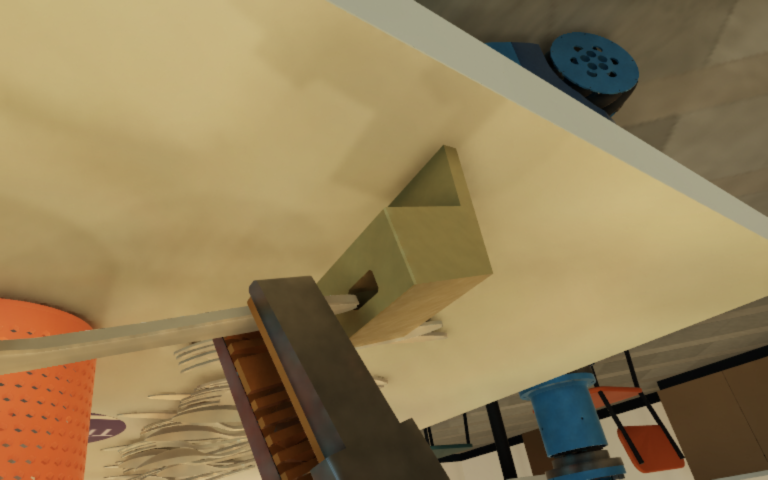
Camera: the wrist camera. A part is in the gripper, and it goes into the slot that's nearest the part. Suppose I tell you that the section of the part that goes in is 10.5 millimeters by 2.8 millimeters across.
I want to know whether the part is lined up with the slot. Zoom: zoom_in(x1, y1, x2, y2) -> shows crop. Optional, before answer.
zoom_in(310, 250, 410, 350)
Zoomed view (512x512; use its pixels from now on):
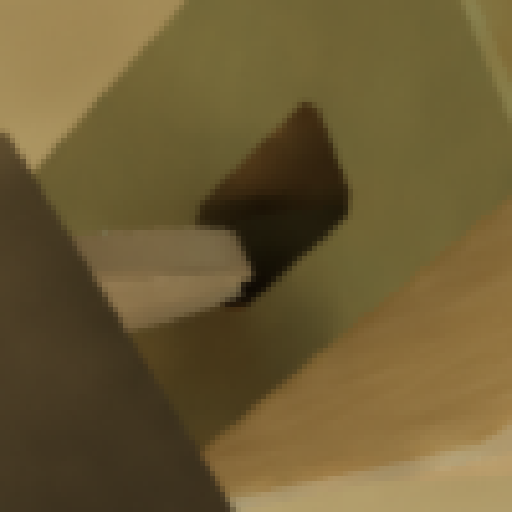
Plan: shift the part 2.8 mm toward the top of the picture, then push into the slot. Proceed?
Not yet. Tilt the part's tail end 12 degrees away from the viewer, pivoting on its leading end. Roll it 2 degrees clockwise, as seen from its tail end. Then make that move, and push it straight in.
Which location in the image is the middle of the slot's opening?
(270, 210)
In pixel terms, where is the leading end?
(237, 266)
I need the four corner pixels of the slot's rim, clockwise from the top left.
(191, 211), (312, 92), (356, 209), (229, 321)
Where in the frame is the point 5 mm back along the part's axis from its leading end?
(171, 277)
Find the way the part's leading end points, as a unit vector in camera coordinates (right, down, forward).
[0.66, -0.02, 0.75]
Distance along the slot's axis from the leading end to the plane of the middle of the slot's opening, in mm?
2.2 mm
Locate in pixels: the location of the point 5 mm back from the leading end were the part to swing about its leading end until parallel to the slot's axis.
(160, 278)
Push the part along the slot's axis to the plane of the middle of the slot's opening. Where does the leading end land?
(270, 261)
